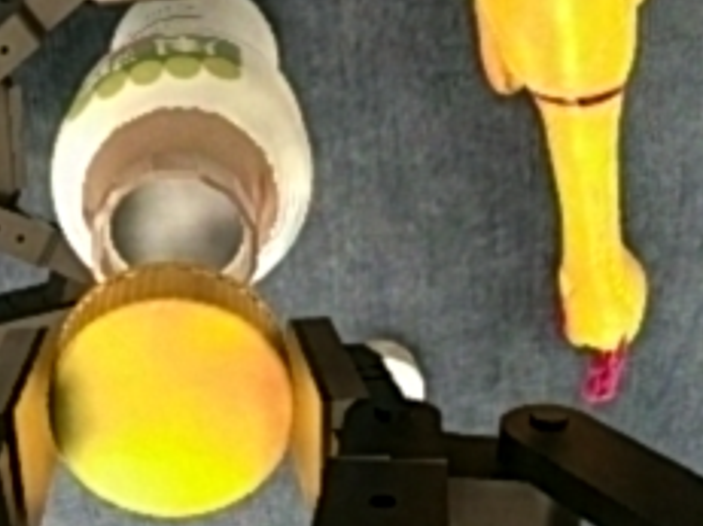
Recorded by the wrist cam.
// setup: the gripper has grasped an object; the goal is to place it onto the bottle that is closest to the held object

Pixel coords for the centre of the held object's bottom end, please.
x=171, y=369
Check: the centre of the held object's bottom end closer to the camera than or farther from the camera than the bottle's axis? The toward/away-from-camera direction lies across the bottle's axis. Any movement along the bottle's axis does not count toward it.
Farther
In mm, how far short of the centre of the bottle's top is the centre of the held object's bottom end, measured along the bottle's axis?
32 mm
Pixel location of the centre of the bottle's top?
x=174, y=251
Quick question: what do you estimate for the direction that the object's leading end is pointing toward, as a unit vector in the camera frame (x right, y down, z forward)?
[-0.06, -0.27, 0.96]
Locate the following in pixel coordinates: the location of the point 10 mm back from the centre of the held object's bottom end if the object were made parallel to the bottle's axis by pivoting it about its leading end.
x=170, y=398
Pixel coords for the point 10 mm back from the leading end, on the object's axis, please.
x=171, y=396
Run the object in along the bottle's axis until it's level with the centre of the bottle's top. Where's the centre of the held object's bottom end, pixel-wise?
x=174, y=291
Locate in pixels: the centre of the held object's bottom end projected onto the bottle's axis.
x=171, y=322
